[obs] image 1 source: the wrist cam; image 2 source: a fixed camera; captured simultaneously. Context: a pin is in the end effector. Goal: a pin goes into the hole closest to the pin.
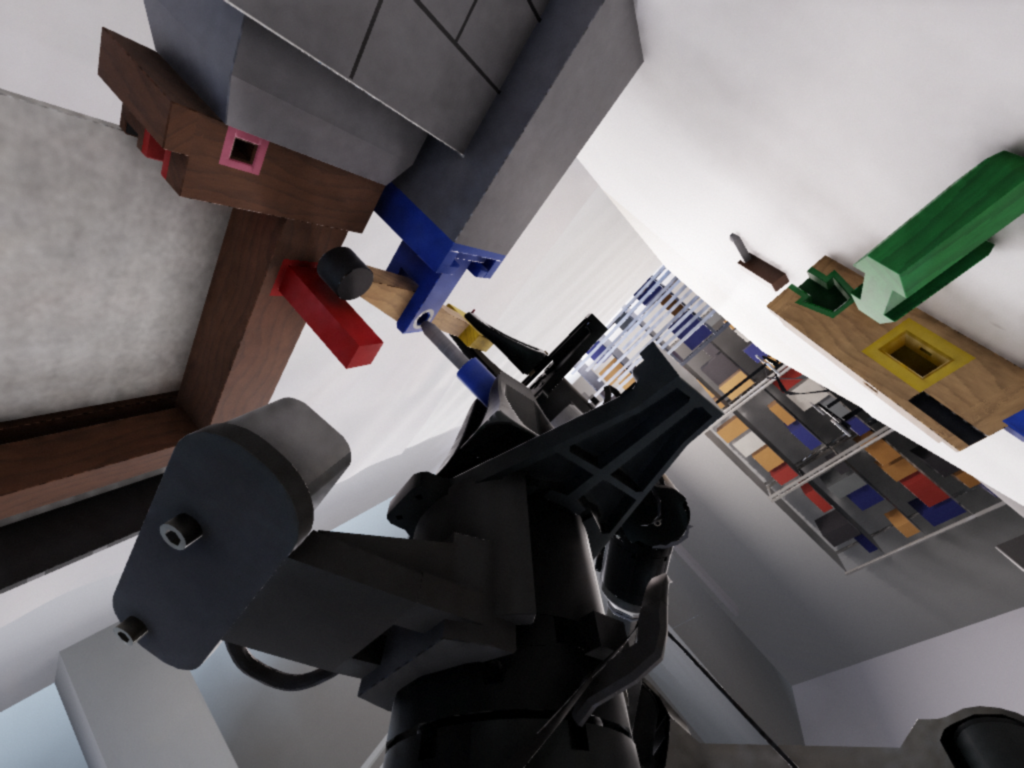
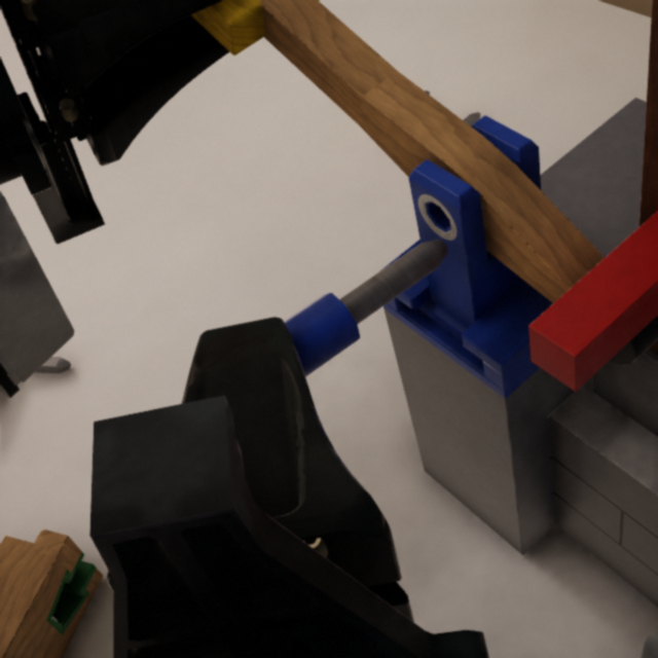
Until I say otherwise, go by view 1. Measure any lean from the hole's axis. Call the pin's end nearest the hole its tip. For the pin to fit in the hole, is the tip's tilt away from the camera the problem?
No

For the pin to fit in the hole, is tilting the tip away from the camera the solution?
Yes

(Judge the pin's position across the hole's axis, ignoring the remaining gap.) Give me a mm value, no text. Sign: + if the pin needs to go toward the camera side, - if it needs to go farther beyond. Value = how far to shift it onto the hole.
-7.3

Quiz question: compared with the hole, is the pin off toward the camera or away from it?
Toward it
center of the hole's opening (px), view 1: (423, 319)
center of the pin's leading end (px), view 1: (423, 323)
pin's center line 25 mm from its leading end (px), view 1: (454, 354)
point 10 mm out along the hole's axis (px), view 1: (435, 330)
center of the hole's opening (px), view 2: (437, 217)
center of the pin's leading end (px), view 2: (443, 246)
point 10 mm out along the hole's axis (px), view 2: (410, 238)
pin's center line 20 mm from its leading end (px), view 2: (385, 286)
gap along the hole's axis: 5.2 mm
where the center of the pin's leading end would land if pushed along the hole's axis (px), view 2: (457, 234)
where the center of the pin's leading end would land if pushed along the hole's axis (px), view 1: (417, 316)

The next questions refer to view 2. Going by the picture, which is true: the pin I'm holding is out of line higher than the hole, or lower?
lower

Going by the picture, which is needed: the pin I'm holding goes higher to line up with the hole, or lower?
higher
